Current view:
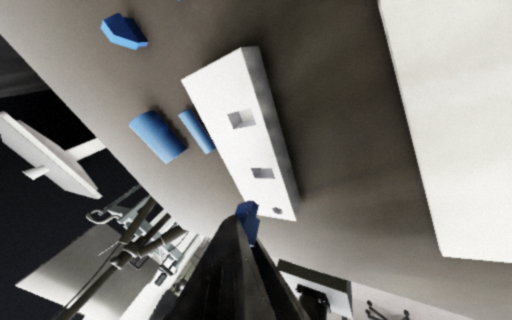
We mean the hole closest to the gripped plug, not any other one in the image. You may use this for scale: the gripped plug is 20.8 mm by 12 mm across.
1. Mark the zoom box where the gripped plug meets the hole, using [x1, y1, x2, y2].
[200, 150, 310, 260]
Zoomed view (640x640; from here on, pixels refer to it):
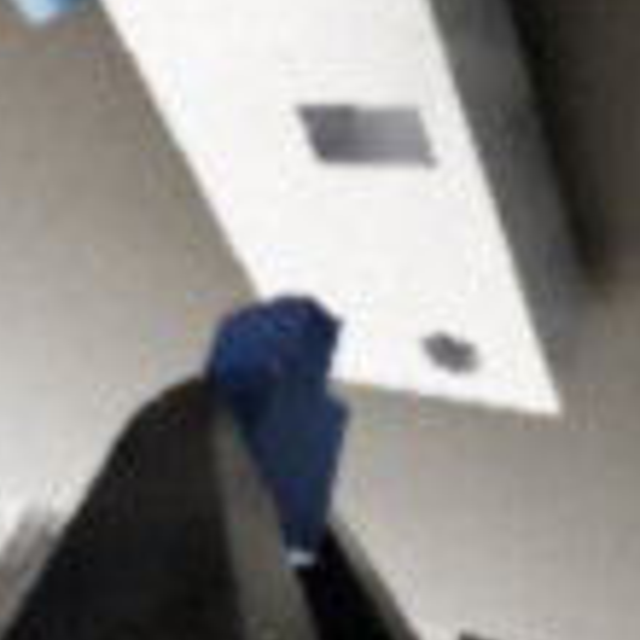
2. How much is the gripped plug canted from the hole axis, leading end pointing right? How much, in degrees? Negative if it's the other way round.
-11
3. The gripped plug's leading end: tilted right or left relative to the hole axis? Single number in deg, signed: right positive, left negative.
-11
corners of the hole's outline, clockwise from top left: [292, 104], [416, 101], [439, 168], [319, 165]
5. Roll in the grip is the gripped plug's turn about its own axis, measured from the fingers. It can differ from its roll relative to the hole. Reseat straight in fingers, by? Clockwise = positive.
+7°
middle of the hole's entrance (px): [364, 135]
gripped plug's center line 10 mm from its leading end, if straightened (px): [238, 387]
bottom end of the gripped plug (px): [276, 321]
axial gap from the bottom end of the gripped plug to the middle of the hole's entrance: 35.5 mm
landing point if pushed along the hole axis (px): [377, 141]
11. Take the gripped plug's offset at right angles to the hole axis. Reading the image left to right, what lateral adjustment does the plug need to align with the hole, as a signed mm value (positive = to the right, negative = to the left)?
-2.0 mm
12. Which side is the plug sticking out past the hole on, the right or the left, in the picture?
right
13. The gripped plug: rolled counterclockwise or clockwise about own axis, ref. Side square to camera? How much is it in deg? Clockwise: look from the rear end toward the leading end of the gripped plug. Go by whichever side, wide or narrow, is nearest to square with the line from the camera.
36 deg clockwise
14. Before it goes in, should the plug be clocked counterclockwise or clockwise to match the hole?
clockwise
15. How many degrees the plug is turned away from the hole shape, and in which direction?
21° counterclockwise
